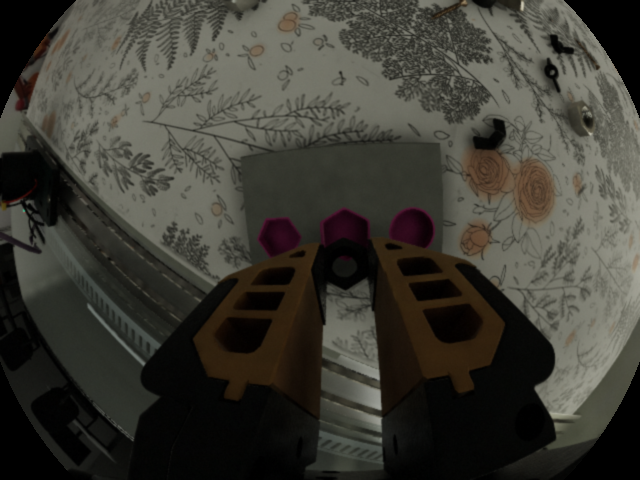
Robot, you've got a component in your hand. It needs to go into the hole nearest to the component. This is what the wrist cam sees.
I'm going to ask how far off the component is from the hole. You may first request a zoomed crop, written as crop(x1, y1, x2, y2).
crop(270, 160, 440, 330)
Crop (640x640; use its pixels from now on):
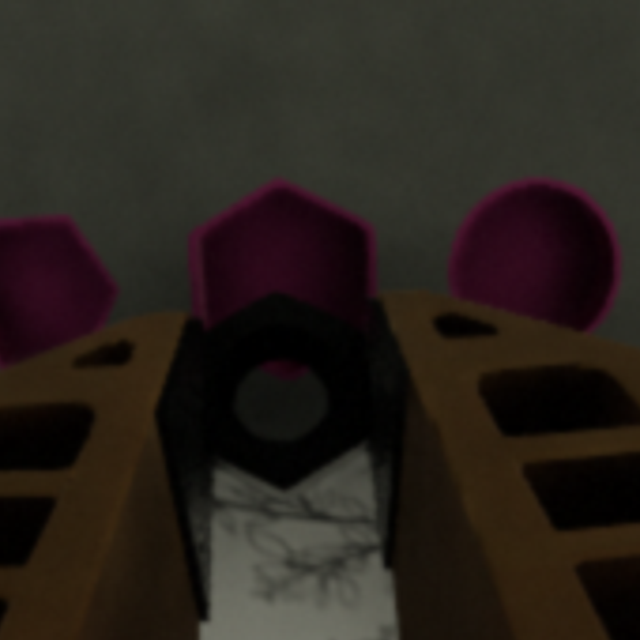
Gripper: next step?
Tilt the component's rear end 31° down in the image, pivoting on its leading end. Shift the component 10.4 mm up in the image. Then guide it straight in.
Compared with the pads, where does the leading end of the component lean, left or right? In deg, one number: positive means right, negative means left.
0
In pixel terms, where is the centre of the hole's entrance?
(283, 281)
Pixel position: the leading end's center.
(282, 409)
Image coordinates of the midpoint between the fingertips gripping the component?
(278, 340)
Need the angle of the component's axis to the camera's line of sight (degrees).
12°
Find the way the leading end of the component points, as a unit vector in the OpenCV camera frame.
[0.12, 0.33, 0.94]
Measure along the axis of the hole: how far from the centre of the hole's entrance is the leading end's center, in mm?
Hard to tell from nearly end-on: probably 13 to 25 mm. A side view would help.
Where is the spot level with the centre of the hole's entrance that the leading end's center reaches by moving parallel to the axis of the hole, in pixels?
(284, 363)
